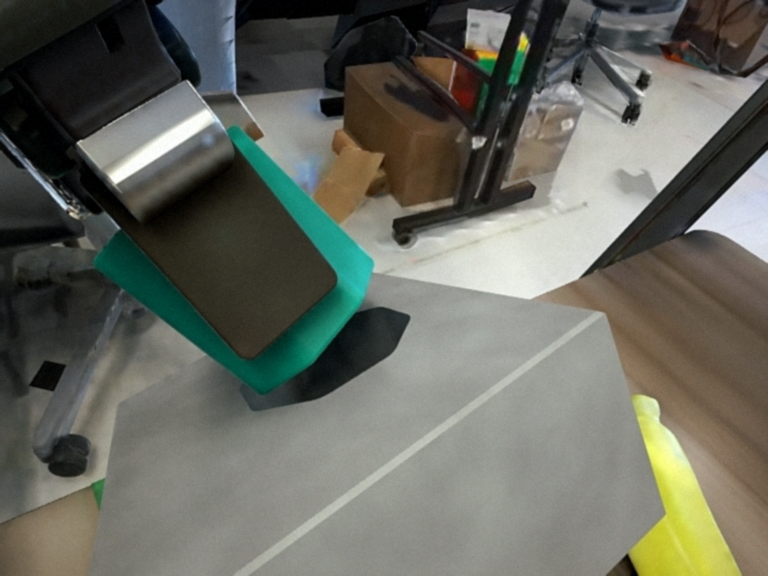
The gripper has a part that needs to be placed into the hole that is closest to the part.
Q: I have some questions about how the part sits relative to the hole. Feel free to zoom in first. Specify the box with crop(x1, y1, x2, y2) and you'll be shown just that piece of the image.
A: crop(180, 170, 460, 450)
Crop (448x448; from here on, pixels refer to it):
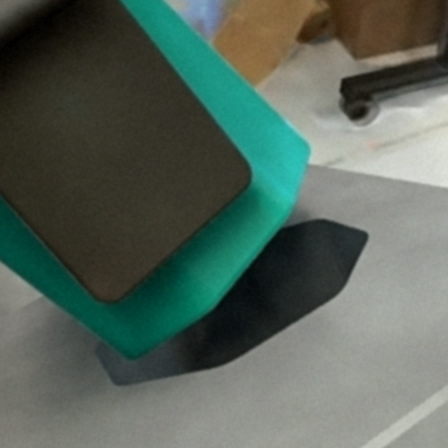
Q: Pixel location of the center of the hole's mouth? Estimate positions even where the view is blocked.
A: (230, 291)
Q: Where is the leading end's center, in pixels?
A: (211, 245)
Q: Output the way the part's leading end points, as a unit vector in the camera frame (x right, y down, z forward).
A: [0.68, 0.65, 0.33]
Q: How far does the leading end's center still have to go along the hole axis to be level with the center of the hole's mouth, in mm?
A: 7 mm
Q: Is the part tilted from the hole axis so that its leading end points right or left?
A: right
